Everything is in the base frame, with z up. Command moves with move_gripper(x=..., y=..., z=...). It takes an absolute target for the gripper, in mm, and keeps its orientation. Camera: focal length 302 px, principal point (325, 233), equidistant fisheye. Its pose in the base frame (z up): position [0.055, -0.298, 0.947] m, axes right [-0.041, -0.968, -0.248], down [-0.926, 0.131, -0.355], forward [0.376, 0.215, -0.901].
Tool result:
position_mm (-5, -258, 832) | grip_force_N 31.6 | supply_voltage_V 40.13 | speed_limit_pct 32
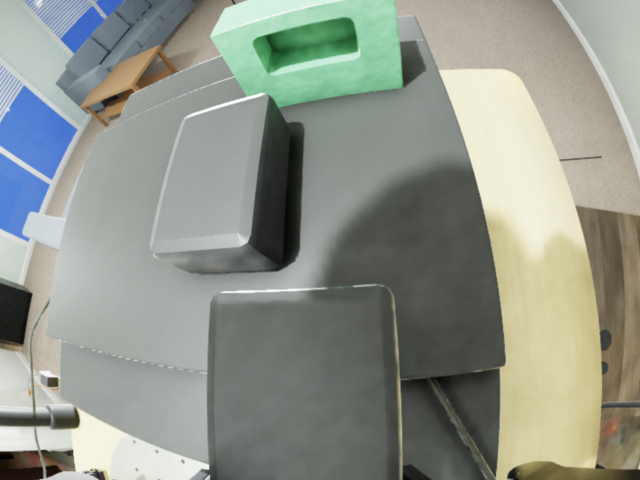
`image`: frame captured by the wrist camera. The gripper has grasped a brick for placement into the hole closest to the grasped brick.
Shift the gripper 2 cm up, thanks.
move_gripper(x=-5, y=-258, z=852)
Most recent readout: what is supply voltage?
40.13 V
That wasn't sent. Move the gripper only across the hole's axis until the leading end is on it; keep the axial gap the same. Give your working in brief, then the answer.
Now at (-5, -258, 832)
Move by (0, 3, 2)
x: -5 + 0 = -5
y: -258 + 3 = -255
z: 832 + 2 = 834
Final answer: move_gripper(x=-5, y=-255, z=834)
